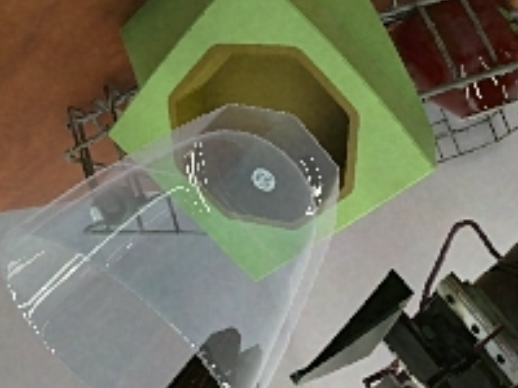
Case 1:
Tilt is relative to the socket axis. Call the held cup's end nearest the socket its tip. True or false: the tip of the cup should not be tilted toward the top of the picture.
True
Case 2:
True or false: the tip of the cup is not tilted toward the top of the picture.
False
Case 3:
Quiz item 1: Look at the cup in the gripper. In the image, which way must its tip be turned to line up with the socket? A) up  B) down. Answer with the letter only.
B
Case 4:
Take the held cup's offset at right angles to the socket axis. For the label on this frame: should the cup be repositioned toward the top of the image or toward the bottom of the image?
Top
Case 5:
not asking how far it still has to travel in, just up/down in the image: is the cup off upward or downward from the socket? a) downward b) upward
a
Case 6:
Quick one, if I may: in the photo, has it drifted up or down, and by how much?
Down, 9 mm
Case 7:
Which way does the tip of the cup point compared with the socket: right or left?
Right
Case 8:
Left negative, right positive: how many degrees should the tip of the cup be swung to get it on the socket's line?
-8°
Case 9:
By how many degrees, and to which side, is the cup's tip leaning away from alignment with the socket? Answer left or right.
8 degrees, right
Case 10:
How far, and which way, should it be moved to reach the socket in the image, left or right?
8 mm left
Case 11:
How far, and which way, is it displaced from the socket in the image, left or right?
8 mm right
